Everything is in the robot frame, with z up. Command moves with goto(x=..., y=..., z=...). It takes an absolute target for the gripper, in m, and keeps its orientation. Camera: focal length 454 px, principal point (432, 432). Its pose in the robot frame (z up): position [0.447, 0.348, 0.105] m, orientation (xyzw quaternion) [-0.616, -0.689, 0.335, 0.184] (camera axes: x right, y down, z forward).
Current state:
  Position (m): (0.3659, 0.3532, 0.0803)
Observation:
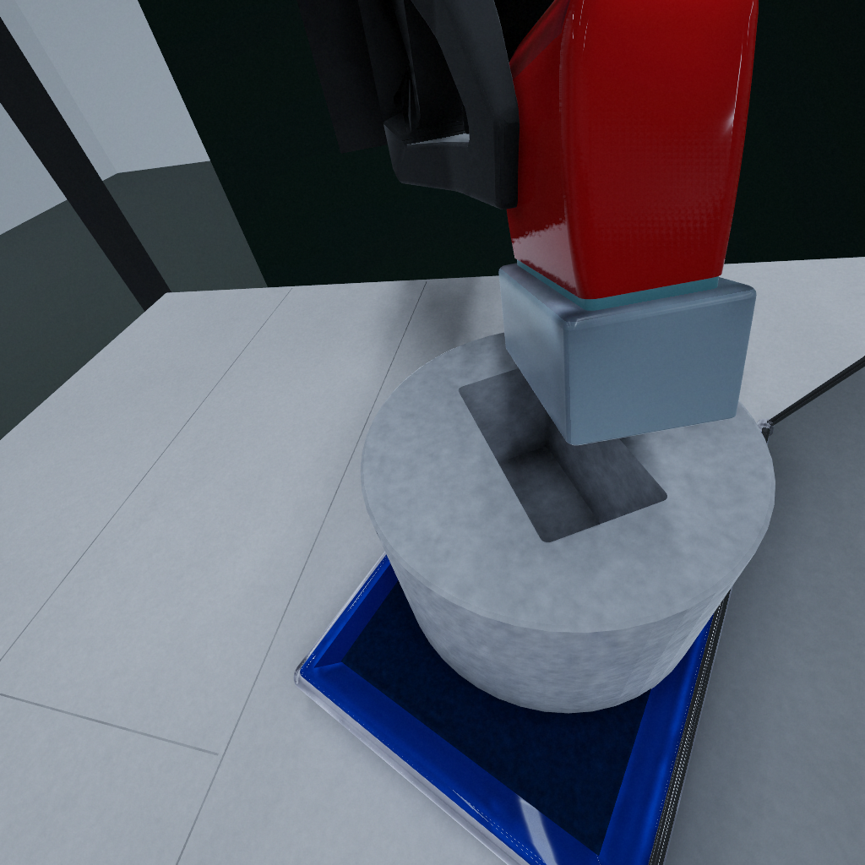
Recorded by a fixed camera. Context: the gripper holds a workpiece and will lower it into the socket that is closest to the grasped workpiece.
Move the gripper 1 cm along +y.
goto(x=0.3659, y=0.3632, z=0.0803)
